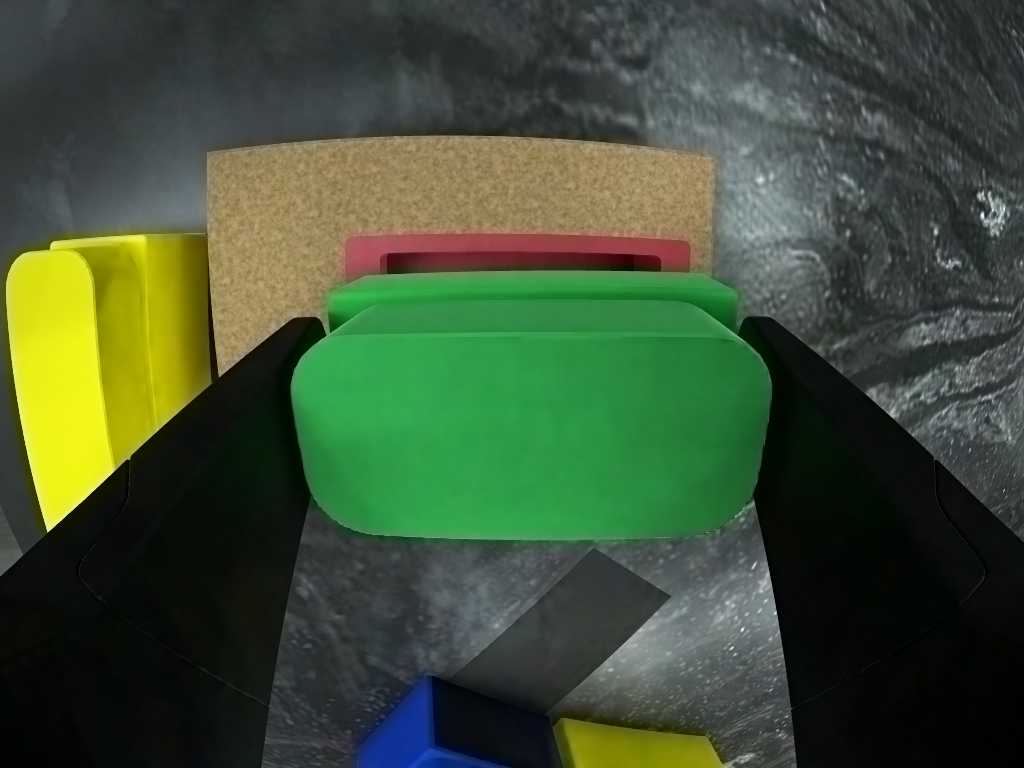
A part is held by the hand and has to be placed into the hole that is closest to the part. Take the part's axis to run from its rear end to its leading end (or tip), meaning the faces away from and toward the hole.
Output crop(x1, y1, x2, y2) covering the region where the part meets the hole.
crop(270, 30, 790, 550)
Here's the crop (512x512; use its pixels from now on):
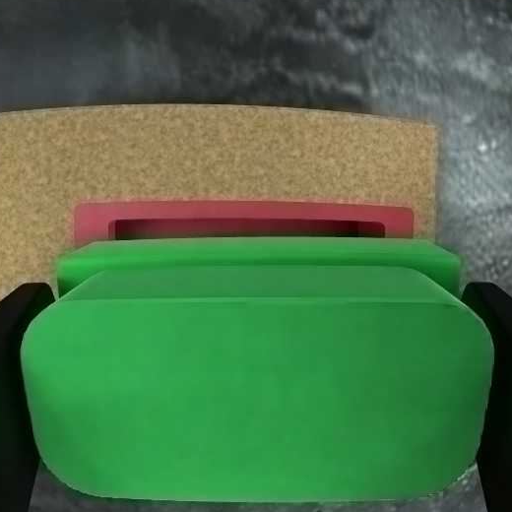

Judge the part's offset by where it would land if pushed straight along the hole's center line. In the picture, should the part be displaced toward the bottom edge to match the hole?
No

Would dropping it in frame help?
No

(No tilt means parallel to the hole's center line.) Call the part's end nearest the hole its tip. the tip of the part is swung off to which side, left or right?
right

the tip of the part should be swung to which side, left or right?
left

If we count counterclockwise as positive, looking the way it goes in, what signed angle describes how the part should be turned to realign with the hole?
-1.8°

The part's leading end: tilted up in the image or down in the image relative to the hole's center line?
up
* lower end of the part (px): (259, 320)
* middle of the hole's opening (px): (252, 289)
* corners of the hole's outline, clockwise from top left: (108, 219), (385, 222), (377, 354), (113, 362)
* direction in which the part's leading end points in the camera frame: [0.05, -0.34, 0.94]

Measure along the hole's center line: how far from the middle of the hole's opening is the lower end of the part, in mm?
Hard to tell when looking along the axis: probably 20 to 33 mm. A side view would help.
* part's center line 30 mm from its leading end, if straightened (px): (299, 368)
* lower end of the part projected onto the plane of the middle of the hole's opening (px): (241, 298)
